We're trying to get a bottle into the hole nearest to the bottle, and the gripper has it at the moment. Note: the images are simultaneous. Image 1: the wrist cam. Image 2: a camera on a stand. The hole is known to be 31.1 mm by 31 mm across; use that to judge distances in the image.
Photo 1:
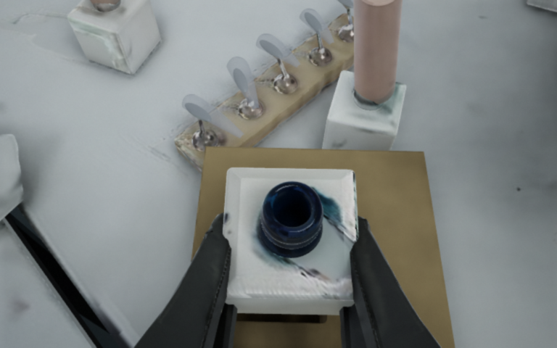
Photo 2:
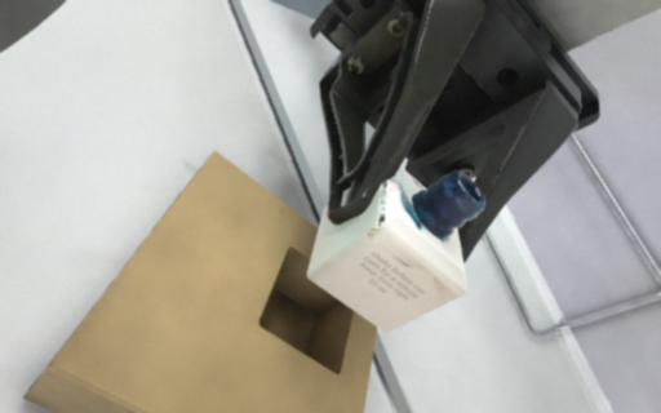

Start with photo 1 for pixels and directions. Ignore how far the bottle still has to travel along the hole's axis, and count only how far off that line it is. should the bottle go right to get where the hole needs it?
no
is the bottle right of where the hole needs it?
yes
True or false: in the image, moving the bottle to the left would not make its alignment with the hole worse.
True
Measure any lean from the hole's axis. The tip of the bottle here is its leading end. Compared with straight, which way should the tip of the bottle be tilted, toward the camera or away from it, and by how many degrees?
Toward the camera, 6.3°
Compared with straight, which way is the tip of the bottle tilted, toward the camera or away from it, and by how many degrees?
Away from the camera, 6.3°
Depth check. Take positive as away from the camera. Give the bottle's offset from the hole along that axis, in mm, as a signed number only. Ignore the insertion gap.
-3.1
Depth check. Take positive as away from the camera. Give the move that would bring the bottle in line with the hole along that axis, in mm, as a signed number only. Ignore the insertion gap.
+3.1
